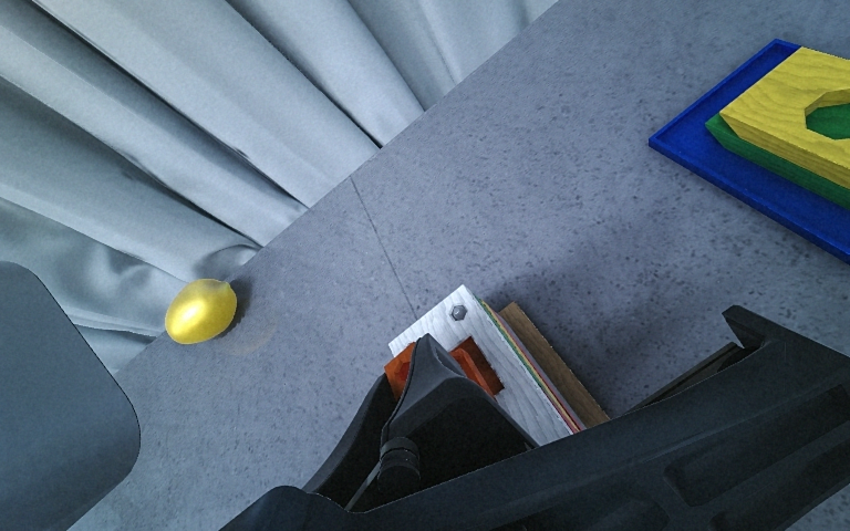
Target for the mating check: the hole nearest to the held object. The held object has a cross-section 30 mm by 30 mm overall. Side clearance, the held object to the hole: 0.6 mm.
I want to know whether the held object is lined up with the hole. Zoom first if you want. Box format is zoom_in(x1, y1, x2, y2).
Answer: zoom_in(350, 290, 570, 510)
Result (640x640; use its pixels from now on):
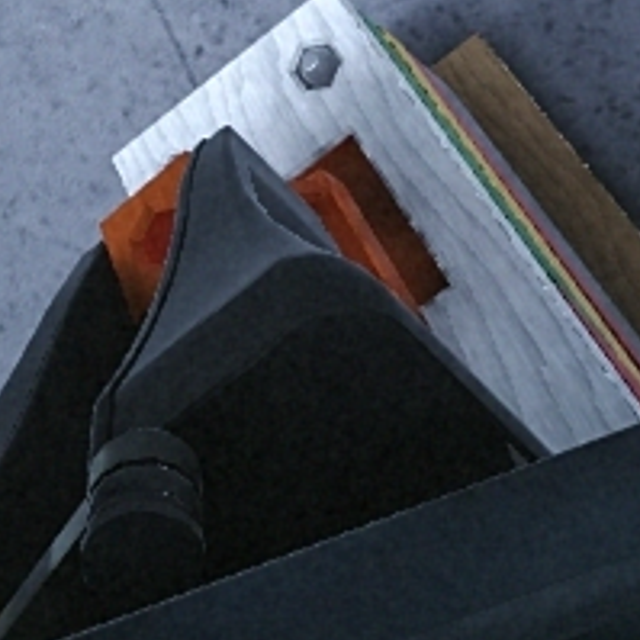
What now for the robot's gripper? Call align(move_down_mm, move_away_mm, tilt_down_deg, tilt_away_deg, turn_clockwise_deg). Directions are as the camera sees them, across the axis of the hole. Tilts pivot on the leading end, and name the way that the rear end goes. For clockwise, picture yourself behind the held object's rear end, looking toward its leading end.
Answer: align(-8.6, 4.4, 7, -9, 2)
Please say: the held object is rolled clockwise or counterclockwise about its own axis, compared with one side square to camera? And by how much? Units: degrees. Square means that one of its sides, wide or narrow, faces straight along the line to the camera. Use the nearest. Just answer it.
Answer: clockwise, 32°
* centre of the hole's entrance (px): [325, 257]
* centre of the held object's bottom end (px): [316, 311]
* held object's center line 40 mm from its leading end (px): [164, 235]
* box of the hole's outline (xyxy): [213, 127, 453, 397]
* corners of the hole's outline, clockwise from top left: [213, 232], [350, 127], [453, 284], [298, 397]
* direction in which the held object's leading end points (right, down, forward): [0.57, 0.50, 0.65]
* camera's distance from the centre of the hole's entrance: 18.6 cm
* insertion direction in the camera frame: [0.47, 0.38, 0.79]
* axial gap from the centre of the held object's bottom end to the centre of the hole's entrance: 8.9 mm
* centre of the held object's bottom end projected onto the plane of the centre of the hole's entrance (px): [337, 315]
